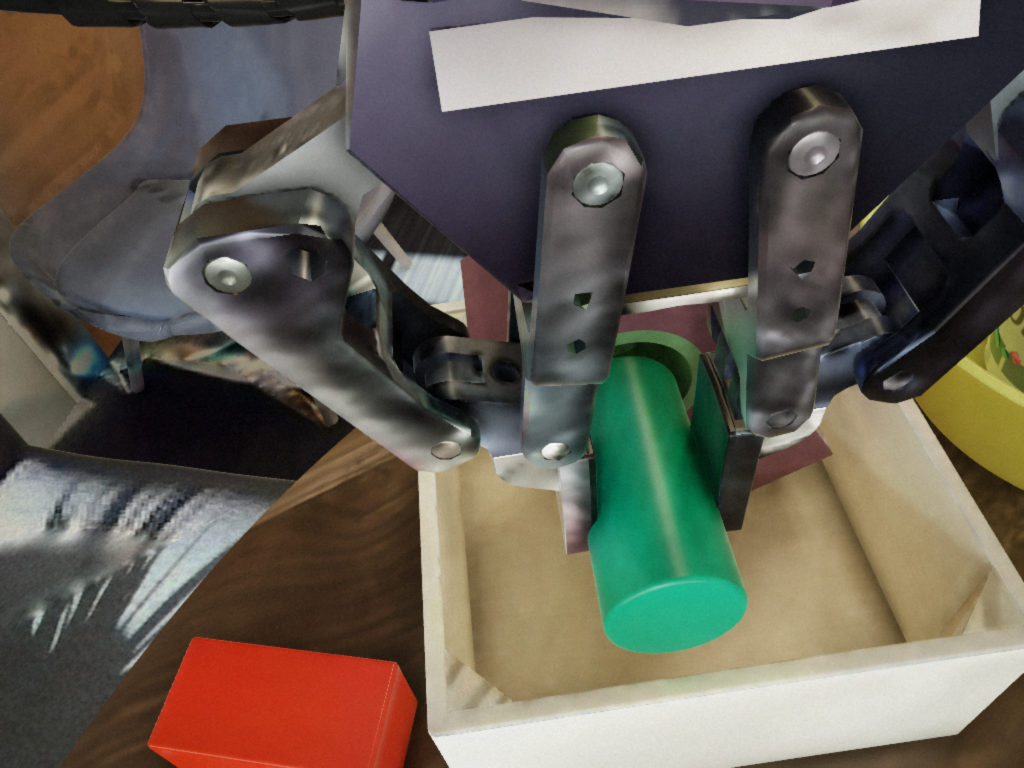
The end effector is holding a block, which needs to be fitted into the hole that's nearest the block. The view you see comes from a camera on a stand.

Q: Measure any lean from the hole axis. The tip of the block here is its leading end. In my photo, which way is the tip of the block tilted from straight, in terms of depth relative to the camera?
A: Away from the camera
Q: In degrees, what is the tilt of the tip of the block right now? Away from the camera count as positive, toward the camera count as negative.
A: +4°
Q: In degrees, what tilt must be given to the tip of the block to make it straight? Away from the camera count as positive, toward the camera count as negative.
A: -4°
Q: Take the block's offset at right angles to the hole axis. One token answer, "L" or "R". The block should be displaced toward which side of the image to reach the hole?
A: R
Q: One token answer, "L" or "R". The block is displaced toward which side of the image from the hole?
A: L
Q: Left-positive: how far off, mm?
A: 1.9 mm
